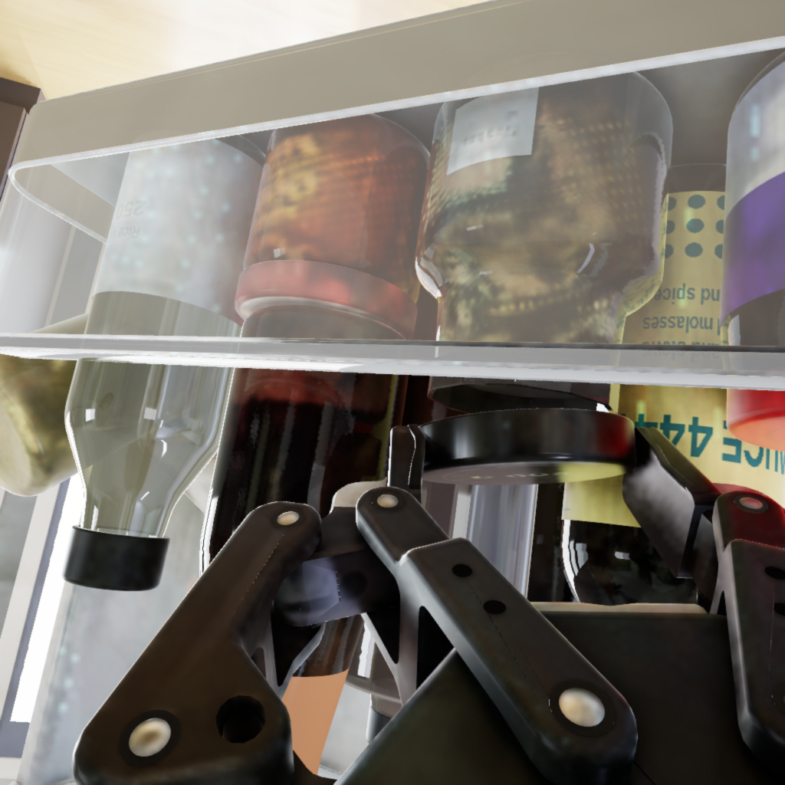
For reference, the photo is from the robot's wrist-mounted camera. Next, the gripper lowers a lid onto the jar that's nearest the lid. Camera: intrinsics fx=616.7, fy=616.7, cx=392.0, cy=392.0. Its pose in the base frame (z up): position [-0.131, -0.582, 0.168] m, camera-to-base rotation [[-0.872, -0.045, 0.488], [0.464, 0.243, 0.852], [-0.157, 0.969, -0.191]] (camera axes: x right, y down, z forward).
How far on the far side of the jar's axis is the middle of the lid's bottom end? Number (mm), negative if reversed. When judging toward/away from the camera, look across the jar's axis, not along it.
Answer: -4

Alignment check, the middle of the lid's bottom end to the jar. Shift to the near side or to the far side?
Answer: Far side

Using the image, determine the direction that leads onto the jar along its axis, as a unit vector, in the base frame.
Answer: [0.00, 0.00, -1.00]

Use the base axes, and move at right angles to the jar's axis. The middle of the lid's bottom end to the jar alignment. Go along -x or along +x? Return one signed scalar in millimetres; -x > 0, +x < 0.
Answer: -2

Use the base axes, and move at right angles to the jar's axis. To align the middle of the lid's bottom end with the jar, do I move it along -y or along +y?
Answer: +y

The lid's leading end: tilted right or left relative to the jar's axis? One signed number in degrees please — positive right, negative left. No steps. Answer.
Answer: -10

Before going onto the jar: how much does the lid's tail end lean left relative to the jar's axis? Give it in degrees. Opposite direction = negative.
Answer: -10

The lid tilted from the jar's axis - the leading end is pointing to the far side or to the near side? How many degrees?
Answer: 1 degree to the far side

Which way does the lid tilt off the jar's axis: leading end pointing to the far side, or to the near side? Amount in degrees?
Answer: 1 degree to the far side

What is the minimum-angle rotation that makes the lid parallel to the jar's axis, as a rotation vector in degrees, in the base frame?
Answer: [2, 10, 0]

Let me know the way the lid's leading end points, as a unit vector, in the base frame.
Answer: [0.17, -0.04, -0.98]

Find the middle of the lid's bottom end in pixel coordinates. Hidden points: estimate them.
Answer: (518, 431)

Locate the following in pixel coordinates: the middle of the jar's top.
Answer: (518, 407)

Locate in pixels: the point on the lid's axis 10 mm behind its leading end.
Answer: (520, 467)

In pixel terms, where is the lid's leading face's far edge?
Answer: (516, 447)

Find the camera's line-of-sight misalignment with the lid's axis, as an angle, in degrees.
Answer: 80

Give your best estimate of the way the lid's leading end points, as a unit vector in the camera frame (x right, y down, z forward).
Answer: [-0.01, -0.97, 0.24]

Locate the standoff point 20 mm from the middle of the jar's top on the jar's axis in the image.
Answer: (509, 478)

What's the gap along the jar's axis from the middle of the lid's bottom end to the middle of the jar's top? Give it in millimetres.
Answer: 7 mm

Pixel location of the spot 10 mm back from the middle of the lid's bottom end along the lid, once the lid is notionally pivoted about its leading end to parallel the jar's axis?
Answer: (513, 467)

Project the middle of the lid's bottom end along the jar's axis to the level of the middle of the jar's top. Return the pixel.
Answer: (521, 404)
